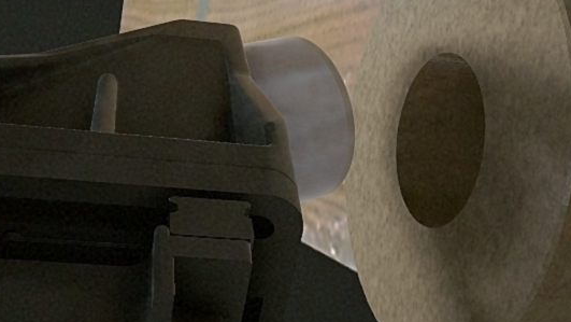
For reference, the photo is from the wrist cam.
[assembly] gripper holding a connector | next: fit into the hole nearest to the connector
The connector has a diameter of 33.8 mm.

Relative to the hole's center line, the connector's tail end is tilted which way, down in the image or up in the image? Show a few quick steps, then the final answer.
Leading end at (305, 116)
10 mm back along its center line: (265, 125)
If it were straight, that would be at (260, 111)
The difference has a component of 13.6 px down in the image
At about 4.96 px/mm, that's 13.6 / 4.96 = 2.7 mm
Its tail end leans asin(2.7 / 10) = 16° that way, so its leading end points up in the image
Final answer: Down

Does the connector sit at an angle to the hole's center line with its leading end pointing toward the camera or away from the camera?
Away

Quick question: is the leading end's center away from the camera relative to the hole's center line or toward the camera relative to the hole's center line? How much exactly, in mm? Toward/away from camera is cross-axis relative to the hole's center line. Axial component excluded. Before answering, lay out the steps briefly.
Leading end at (305, 116), hole at (437, 139)
Gap along the axis ≈ 22.3 mm
Pushed straight in, it lands at (401, 127)
Its miss has a component of 36.6 px away from the camera
Scale that way ≈ 2.31 px/mm
Offset = 36.6 / 2.31 = 15.8 mm
Final answer: 15.8 mm away
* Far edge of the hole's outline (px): (397, 134)
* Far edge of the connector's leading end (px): (261, 116)
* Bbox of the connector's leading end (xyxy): [260, 35, 357, 196]
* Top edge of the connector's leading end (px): (296, 35)
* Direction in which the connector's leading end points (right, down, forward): [0.81, -0.18, 0.56]
